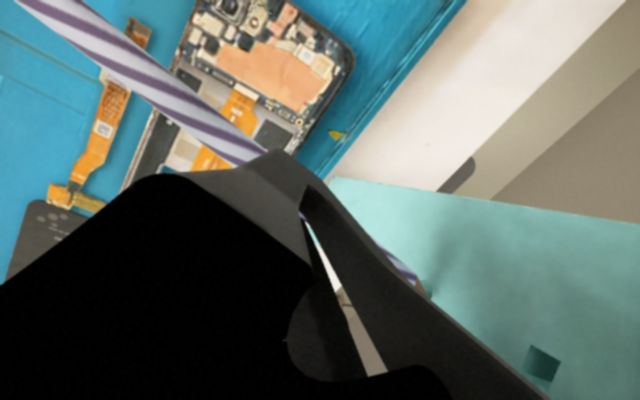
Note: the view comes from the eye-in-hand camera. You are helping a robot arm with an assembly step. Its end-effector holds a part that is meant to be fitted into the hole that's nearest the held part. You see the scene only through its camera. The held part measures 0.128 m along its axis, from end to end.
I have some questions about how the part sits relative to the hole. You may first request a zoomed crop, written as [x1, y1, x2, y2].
[370, 240, 470, 340]
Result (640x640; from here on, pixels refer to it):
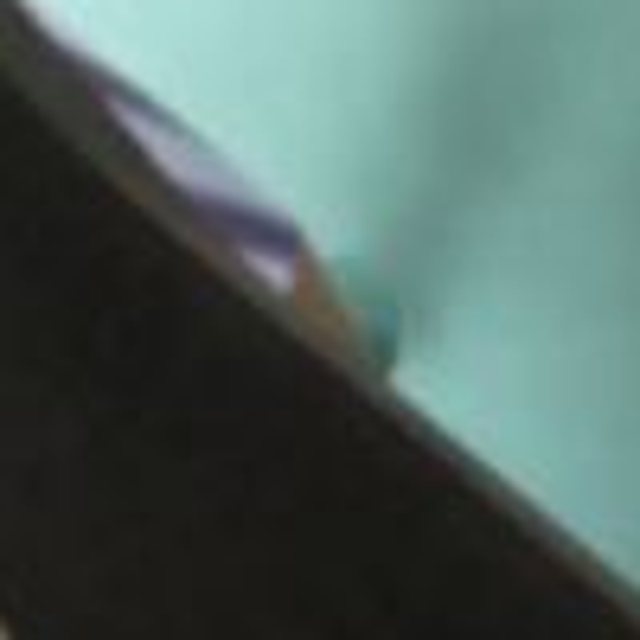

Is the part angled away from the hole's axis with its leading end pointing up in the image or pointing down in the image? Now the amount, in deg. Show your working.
Leading end at (344, 363)
10 mm back along its center line: (209, 257)
If it were straight, that would be at (185, 296)
The difference has a component of 45.8 px up in the image
At about 22.67 px/mm, that's 45.8 / 22.67 = 2.0 mm
Its rear end leans asin(2.0 / 10) = 12° that way, so its leading end points down in the image
=> Down, 12°

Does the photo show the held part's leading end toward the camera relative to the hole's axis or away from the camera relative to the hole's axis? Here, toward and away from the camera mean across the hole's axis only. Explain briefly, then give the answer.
Leading end at (344, 363), hole at (328, 342)
Gap along the axis ≈ 2.9 mm
Pushed straight in, it lands at (389, 382)
Its miss has a component of 70.8 px toward the camera
Scale that way ≈ 15.92 px/mm
Offset = 70.8 / 15.92 = 4.4 mm
=> Toward

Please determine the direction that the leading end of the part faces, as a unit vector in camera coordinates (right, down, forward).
[0.72, 0.59, 0.37]

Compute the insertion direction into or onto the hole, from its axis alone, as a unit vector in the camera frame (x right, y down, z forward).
[0.83, 0.41, 0.38]

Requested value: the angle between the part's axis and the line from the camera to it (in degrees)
45°
